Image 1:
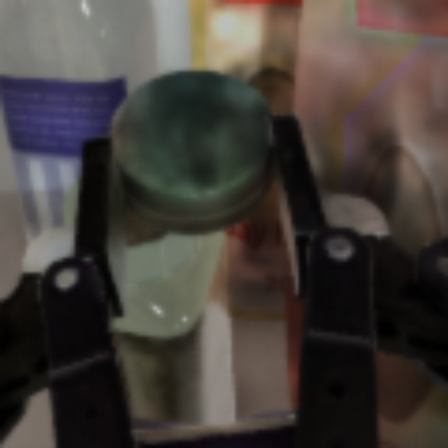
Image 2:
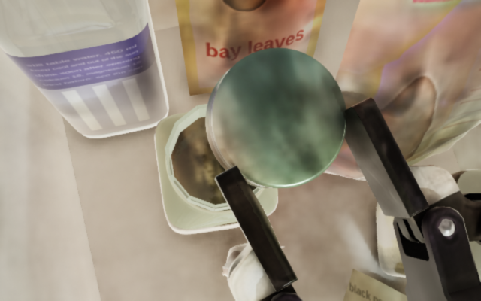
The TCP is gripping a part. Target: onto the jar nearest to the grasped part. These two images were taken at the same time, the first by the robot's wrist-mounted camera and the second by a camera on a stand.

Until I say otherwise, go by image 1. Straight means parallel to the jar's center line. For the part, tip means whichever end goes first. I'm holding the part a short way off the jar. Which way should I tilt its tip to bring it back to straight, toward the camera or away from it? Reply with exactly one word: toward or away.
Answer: toward

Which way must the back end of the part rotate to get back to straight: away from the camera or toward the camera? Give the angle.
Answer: Away from the camera, 12°

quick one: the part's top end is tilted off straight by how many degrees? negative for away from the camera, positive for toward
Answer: +12°

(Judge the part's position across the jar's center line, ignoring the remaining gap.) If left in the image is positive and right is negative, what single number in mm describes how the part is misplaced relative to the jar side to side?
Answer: -19 mm

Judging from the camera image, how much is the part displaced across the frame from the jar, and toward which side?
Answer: 19 mm toward the right
